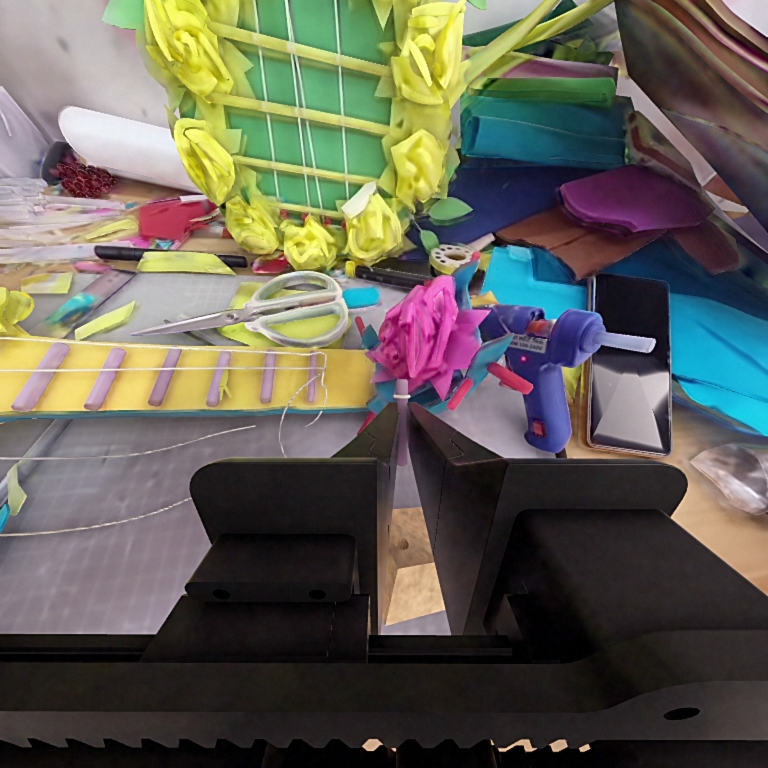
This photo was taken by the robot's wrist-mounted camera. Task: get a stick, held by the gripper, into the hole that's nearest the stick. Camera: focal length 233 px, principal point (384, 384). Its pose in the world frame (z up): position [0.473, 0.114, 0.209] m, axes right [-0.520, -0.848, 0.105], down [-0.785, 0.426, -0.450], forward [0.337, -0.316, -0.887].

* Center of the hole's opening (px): (401, 543)
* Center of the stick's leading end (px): (401, 464)
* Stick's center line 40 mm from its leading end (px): (402, 379)
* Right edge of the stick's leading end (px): (407, 465)
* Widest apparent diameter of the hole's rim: 16 px
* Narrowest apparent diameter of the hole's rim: 12 px
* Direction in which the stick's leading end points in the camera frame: [0.00, 1.00, 0.02]
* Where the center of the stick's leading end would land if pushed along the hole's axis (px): (387, 530)
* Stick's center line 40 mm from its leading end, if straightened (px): (418, 381)
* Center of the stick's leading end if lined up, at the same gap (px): (416, 473)
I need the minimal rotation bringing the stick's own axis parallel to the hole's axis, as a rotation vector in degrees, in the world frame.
[0, -8, -8]
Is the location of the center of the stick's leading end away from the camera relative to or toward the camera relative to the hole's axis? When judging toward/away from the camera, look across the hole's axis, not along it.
Away
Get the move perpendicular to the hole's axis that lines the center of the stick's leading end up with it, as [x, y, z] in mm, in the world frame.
[-6.6, -2.5, 5.0]
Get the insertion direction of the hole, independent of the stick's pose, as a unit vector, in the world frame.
[-0.63, 0.53, -0.57]
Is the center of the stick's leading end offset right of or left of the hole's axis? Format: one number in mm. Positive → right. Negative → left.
-7
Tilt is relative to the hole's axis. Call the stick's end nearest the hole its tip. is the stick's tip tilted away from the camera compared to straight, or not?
no
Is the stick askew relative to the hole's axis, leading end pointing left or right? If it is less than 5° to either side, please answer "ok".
Right
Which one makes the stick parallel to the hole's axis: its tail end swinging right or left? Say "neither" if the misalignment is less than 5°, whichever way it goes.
Right
